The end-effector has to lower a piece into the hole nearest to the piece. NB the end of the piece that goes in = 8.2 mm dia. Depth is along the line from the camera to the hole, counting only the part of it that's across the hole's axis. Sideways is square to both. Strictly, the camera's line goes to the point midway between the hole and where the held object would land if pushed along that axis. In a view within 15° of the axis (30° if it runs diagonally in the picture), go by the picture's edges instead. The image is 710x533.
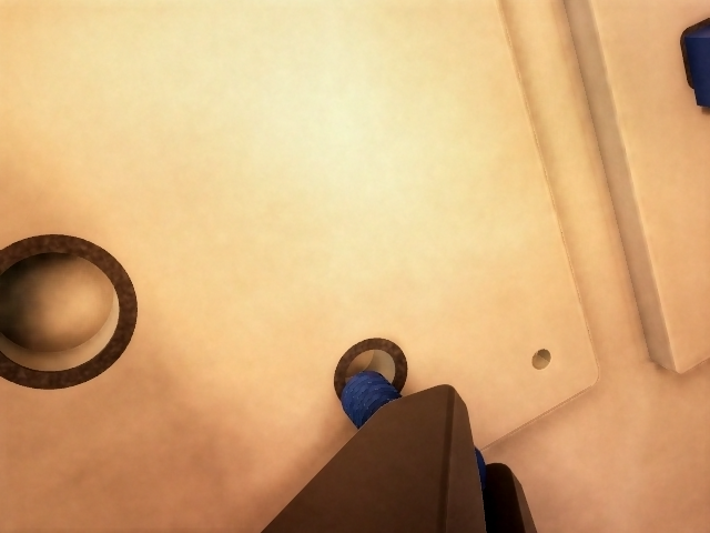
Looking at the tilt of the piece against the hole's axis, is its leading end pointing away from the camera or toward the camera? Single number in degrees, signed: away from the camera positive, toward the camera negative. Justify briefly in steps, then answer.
Leading end at (364, 394)
10 mm back along its center line: (388, 423)
If it were straight, that would be at (389, 421)
The difference has a component of 0.7 px away from the camera
At about 5.68 px/mm, that's 0.7 / 5.68 = 0.1 mm
Its rear end leans asin(0.1 / 10) = 1° that way, so its leading end points toward the camera
Answer: -1
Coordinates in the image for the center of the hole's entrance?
(371, 375)
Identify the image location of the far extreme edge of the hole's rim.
(387, 392)
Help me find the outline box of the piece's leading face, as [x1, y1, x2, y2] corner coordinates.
[339, 369, 388, 418]
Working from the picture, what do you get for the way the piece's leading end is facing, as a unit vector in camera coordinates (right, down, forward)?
[-0.35, -0.29, 0.89]
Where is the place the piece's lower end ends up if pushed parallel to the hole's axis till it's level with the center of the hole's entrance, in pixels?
(359, 388)
